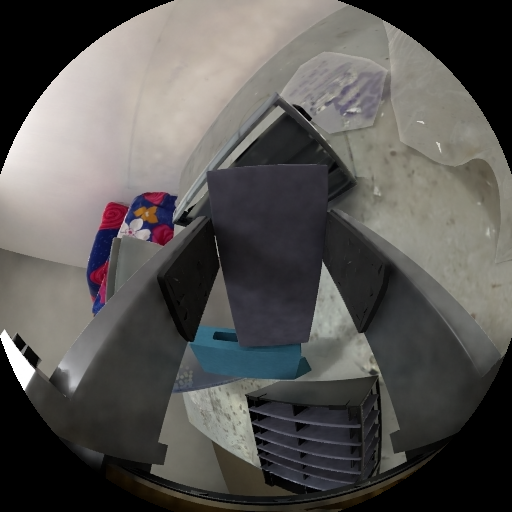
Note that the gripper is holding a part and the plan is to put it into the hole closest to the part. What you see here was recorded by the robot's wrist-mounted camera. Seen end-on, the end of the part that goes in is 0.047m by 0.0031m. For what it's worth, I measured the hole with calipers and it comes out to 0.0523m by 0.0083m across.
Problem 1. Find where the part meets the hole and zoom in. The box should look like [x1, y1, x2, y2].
[150, 140, 460, 450]
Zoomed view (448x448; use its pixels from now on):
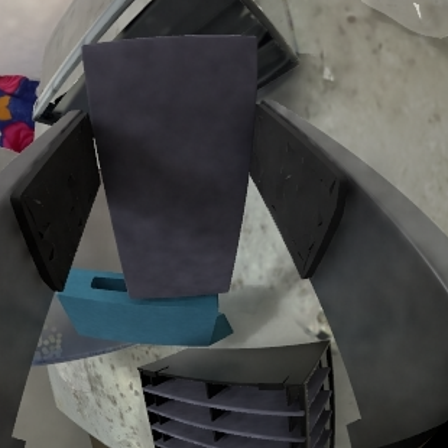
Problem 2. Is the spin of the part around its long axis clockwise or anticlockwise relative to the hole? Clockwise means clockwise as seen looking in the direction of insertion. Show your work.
Across its leading end, its midline runs from (129, 297) to (228, 290)
Matched to the hole, that would run from (130, 293) to (228, 295)
So it's rolled about 6° anticlockwise
Final answer: Anticlockwise
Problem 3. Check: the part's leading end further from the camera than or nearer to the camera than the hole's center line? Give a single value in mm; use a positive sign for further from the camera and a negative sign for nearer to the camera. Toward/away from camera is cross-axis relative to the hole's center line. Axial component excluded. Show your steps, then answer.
Leading end at (179, 295), hole at (141, 286)
Gap along the axis ≈ 3.3 mm
Pushed straight in, it lands at (179, 299)
Its miss has a component of 15.1 px nearer to the camera
Scale that way ≈ 1.63 px/mm
Offset = 15.1 / 1.63 = 9.3 mm
Final answer: -9.3
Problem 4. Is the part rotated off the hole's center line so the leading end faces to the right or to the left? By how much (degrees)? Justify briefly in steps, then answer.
Leading end at (179, 295)
50 mm back along its center line: (178, 214)
If it were straight, that would be at (180, 213)
The difference has a component of 2.7 px to the left
At about 2.9 px/mm, that's 2.7 / 2.9 = 0.9 mm
Its tail end leans asin(0.9 / 50) = 1° that way, so its leading end points to the right
Final answer: 1 degree right
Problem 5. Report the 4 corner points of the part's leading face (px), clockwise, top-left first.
(129, 295), (227, 288), (228, 293), (129, 299)
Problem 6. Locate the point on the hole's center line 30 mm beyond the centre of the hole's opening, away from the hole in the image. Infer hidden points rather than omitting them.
(135, 245)
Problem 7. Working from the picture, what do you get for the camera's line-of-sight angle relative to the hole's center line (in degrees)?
36
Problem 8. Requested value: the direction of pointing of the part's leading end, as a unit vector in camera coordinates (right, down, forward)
[0.07, 0.87, 0.49]
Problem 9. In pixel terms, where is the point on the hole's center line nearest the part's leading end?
(140, 282)
